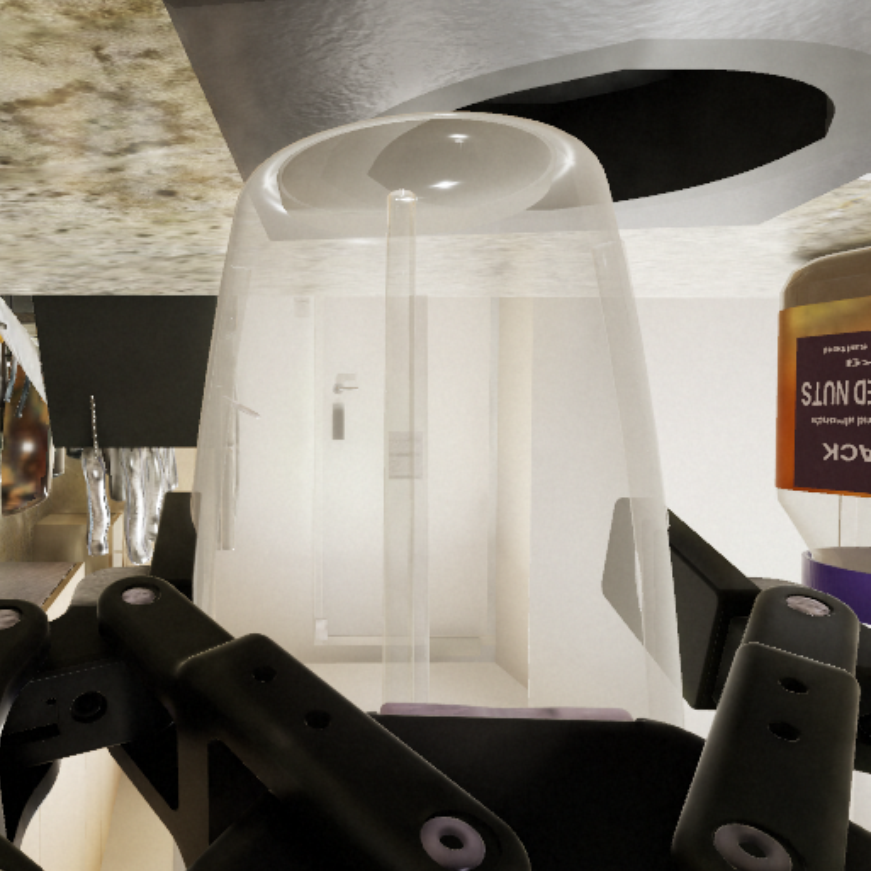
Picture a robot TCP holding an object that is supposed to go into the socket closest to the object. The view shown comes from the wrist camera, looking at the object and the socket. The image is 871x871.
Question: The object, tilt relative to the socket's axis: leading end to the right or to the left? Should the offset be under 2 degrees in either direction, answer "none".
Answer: none
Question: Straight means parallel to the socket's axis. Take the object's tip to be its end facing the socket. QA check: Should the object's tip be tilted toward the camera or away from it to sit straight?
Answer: The tip should be tilted 3.8° toward the camera.
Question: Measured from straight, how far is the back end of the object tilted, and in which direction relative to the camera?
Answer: 3.8°, toward the camera
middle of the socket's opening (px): [579, 157]
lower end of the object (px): [411, 175]
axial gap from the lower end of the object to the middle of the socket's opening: 2 mm
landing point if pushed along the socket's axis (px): [411, 166]
